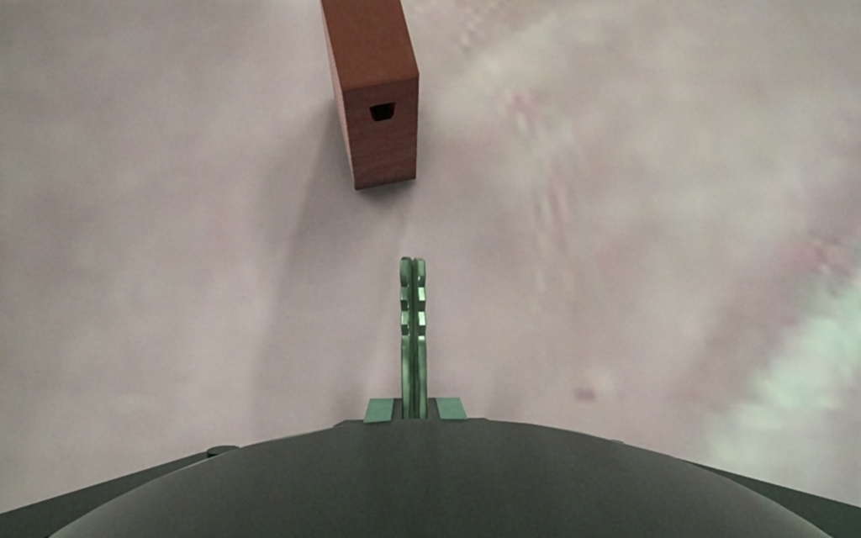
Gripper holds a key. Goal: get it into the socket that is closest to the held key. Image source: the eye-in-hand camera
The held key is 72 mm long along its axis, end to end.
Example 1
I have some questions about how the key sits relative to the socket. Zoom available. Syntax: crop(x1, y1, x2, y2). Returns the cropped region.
crop(160, 60, 570, 470)
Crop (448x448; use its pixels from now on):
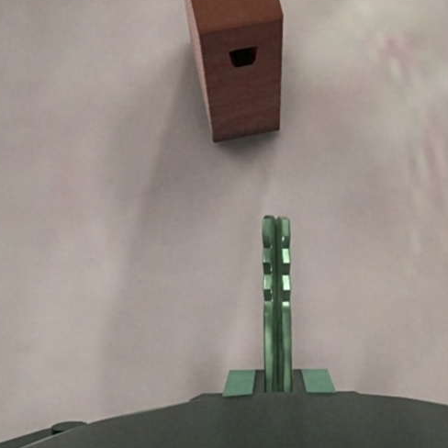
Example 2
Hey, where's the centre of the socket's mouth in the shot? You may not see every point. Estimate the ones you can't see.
(243, 57)
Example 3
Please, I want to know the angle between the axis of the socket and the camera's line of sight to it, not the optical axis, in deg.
61°
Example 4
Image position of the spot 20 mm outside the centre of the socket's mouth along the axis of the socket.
(264, 146)
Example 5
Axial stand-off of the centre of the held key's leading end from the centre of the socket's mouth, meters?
0.0349 m
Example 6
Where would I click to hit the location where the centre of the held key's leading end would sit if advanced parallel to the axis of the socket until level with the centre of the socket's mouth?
(237, 53)
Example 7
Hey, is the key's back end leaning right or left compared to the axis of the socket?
left
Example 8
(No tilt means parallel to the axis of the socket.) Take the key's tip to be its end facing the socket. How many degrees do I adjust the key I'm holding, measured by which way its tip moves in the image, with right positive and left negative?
-13°
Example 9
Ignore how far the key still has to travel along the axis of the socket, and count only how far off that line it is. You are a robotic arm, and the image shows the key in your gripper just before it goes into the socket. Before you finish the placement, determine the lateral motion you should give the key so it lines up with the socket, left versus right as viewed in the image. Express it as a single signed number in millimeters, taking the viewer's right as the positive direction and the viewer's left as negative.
+1.0 mm
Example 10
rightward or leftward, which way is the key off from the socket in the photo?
leftward
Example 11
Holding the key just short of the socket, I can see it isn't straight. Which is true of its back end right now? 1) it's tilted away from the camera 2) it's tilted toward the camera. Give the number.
1
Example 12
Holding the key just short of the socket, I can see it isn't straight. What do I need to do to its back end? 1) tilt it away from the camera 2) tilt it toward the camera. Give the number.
2
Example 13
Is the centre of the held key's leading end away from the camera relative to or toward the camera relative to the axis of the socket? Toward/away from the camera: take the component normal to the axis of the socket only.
toward
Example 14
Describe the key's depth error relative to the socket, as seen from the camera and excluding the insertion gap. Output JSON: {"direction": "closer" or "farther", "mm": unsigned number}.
{"direction": "closer", "mm": 2.1}
